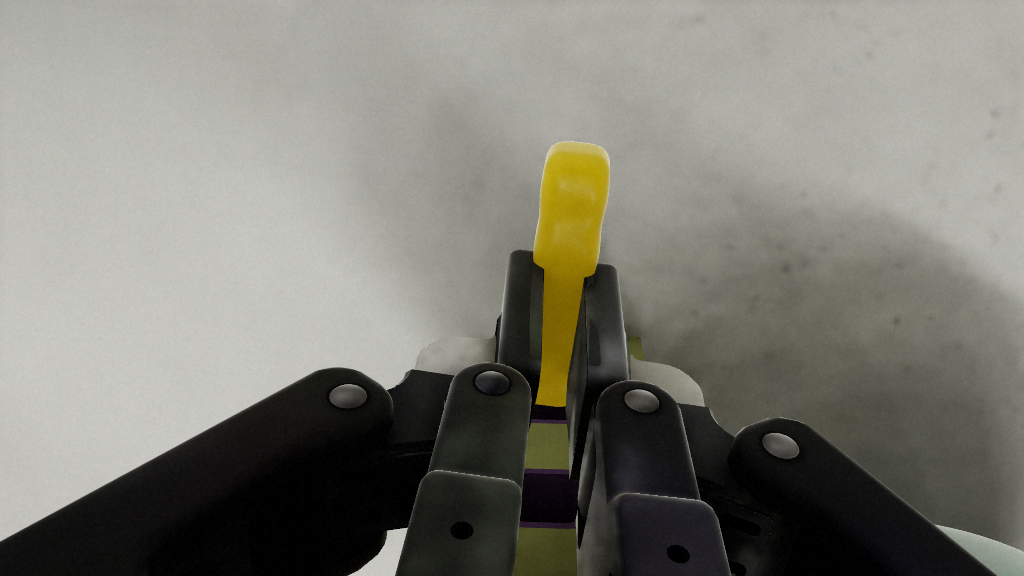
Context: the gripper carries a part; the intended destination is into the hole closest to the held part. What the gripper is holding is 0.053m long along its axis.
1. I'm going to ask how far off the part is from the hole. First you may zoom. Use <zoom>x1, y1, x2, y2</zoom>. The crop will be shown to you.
<zoom>360, 150, 760, 550</zoom>
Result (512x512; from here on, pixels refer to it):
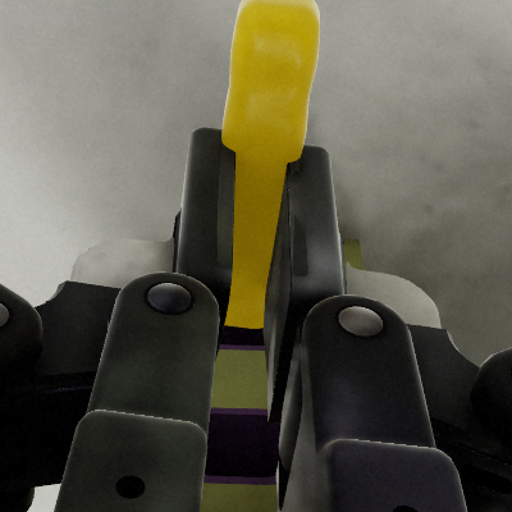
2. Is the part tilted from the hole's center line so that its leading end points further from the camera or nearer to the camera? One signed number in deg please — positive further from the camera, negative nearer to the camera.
9.4
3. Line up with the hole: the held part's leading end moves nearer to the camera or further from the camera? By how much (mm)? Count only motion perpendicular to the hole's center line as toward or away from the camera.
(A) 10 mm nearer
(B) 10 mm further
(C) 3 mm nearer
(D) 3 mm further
C
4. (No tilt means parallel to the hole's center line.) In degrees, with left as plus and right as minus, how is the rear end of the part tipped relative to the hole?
-6.2°
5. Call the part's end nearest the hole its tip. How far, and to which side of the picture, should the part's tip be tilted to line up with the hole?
6.2° to the right
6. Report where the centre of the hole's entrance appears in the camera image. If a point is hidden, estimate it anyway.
(238, 443)
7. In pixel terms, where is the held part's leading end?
(239, 313)
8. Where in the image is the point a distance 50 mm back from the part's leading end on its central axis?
(278, 17)
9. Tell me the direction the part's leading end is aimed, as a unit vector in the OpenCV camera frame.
[-0.08, 0.86, 0.50]
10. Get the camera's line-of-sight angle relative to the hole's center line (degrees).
55.5°
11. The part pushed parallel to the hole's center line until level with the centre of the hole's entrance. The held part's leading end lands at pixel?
(239, 432)
